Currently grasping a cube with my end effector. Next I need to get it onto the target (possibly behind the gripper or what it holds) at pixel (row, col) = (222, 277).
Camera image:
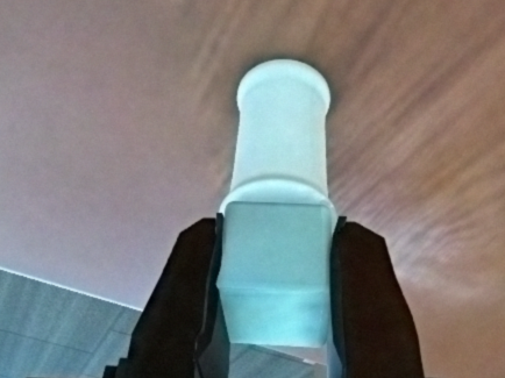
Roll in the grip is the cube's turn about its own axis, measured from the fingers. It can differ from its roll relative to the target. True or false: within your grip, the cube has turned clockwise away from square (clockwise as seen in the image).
True

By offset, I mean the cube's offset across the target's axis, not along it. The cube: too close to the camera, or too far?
Too far

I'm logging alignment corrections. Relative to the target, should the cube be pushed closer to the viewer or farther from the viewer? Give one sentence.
It should be pushed closer to the viewer.

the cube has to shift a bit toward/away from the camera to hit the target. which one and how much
toward, 1.9 mm
